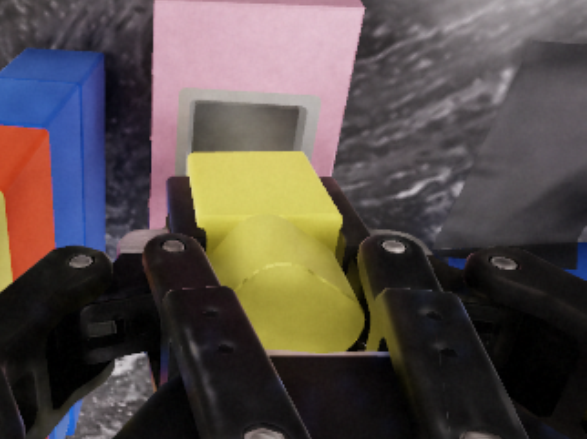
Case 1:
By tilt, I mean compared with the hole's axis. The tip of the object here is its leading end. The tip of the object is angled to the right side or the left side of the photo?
It is angled to the left side.

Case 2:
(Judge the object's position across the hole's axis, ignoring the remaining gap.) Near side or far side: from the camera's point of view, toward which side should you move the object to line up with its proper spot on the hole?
Near side

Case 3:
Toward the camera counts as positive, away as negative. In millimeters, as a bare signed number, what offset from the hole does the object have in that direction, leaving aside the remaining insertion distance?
-1.4

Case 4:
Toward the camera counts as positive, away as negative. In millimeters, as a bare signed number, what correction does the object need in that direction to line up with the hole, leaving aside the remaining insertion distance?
1.4

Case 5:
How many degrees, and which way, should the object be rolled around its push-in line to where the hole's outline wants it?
2° clockwise.

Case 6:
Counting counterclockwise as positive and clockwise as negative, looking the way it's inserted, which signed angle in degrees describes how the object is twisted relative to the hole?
2°

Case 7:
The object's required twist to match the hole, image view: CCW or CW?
CW

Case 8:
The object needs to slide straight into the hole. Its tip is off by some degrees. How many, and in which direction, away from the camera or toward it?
2 degrees, away from the camera.

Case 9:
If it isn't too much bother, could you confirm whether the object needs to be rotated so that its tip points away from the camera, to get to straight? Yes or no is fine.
No
